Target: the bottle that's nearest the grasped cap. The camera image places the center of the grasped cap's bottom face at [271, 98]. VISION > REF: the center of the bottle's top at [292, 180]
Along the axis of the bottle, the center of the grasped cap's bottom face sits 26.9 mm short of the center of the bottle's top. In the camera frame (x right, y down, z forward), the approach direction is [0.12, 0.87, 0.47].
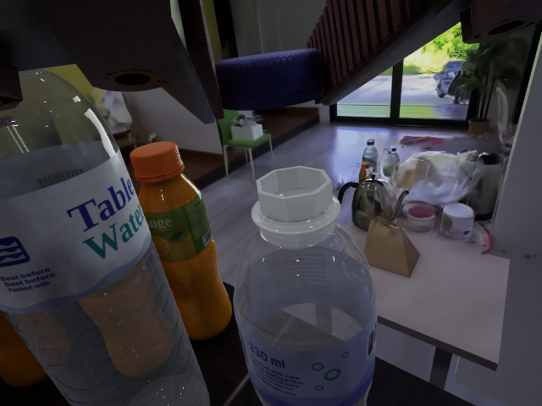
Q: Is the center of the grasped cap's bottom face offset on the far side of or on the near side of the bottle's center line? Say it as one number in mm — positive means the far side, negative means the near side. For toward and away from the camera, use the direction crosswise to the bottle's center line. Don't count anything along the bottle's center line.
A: 2
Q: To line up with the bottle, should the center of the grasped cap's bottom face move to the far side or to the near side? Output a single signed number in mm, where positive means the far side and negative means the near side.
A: -2
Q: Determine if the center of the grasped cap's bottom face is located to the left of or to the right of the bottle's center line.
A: left
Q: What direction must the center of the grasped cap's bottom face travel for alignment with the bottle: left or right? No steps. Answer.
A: right
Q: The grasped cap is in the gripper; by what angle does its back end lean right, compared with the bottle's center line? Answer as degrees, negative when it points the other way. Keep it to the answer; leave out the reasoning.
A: 0
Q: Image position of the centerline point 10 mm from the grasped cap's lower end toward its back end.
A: [267, 62]
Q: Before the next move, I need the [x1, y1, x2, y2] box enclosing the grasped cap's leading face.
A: [220, 88, 324, 110]
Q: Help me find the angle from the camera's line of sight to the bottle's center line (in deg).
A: 65
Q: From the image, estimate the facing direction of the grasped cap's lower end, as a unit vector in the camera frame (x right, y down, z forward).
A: [0.12, 0.88, 0.46]
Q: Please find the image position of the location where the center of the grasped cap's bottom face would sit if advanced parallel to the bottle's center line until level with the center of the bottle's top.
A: [281, 179]
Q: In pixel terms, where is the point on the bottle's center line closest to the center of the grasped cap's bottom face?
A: [284, 98]
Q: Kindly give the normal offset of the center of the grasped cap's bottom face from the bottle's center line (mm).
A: 4
